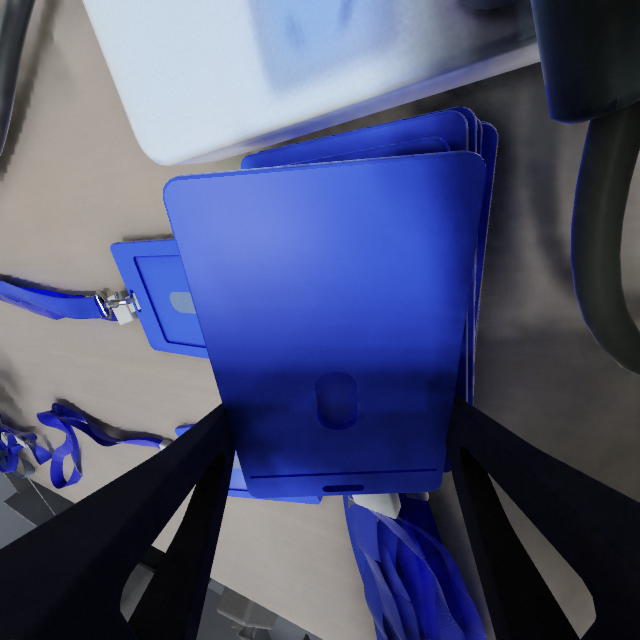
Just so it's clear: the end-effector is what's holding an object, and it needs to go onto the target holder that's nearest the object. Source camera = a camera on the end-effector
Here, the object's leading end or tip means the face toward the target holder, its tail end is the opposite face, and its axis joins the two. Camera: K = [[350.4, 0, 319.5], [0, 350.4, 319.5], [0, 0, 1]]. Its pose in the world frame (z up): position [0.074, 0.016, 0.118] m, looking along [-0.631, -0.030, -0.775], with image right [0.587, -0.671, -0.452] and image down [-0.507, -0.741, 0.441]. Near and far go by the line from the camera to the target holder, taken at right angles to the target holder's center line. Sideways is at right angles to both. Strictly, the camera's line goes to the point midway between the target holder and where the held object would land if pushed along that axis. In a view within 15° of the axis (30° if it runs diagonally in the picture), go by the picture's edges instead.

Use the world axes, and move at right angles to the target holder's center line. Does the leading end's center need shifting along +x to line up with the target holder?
No

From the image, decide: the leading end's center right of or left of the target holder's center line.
Right

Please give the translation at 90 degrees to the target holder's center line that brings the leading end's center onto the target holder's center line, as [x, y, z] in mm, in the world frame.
[-3.6, 3.4, 0.0]

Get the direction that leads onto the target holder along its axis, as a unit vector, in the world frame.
[0.00, 0.00, -1.00]

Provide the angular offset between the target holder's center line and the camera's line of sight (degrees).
38.1°

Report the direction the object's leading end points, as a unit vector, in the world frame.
[-0.29, 0.33, -0.90]

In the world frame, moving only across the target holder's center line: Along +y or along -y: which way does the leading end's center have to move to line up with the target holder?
+y

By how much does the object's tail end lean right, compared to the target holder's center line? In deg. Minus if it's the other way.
22.6

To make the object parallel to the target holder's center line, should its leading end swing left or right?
Right

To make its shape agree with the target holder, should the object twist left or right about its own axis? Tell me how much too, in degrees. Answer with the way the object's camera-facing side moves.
Left, 6.5°

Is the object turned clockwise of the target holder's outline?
Yes.

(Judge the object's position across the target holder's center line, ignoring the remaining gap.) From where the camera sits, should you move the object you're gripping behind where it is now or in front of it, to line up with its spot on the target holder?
Behind

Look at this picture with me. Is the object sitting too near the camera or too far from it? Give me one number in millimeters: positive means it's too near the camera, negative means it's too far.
+2.9 mm

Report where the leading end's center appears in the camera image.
(334, 366)

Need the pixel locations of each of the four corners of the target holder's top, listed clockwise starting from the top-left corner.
(222, 175), (448, 131), (455, 477), (291, 435)

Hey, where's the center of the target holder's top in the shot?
(344, 334)

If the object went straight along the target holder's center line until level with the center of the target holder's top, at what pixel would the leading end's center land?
(357, 336)
